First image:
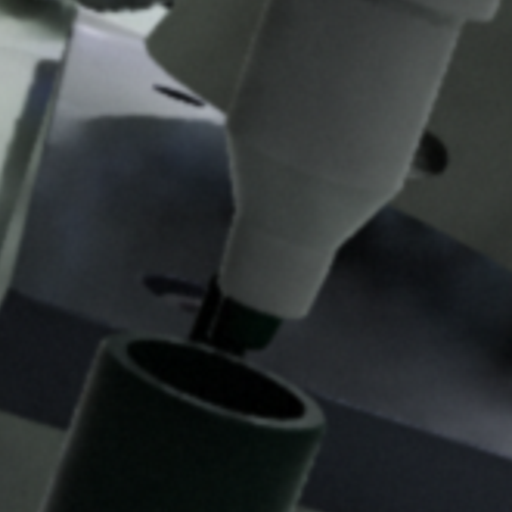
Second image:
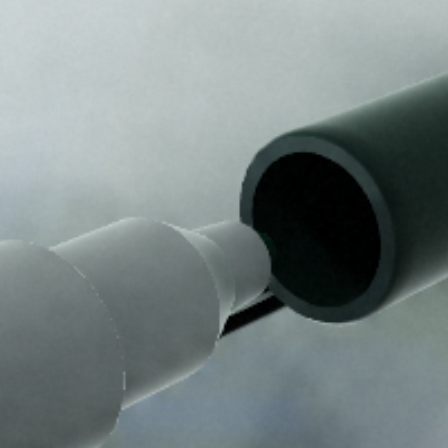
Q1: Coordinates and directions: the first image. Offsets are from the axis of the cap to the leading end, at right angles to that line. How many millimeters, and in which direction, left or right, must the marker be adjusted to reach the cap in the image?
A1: 1.1 mm, left

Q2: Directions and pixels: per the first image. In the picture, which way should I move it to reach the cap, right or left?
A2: left

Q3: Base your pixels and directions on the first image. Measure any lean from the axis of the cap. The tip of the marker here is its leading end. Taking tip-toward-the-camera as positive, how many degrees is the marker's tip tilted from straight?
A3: -5 degrees

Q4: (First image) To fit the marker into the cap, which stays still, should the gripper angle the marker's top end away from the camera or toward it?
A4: Angle the top end 5 degrees away from the camera.

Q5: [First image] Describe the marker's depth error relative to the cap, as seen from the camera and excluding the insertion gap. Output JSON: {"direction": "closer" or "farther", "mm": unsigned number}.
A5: {"direction": "farther", "mm": 4.0}
